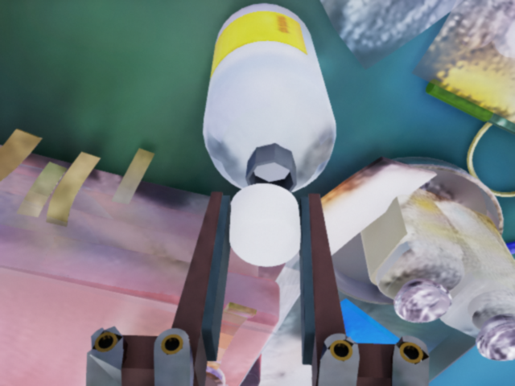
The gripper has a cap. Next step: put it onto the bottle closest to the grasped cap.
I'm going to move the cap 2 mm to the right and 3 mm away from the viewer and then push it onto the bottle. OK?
Not yet. Swing the cap's rear end 5 degrees toward the viewer, pivoting on its leading end. Then make that move, and push it straight on.
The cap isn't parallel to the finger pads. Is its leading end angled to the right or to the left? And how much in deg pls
1 degree left
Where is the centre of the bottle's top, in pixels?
(270,181)
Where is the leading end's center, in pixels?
(264,209)
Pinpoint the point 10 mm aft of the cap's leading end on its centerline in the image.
(263,226)
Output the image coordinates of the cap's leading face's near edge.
(265,183)
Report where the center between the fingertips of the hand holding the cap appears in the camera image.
(265,215)
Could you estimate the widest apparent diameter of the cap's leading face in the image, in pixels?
68
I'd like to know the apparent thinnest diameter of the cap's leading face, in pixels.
49
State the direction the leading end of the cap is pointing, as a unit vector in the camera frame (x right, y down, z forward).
[0.04, -0.66, 0.75]
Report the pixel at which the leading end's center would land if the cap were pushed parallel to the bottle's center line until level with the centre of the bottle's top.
(266,176)
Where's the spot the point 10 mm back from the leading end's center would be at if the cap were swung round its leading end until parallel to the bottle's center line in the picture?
(263,225)
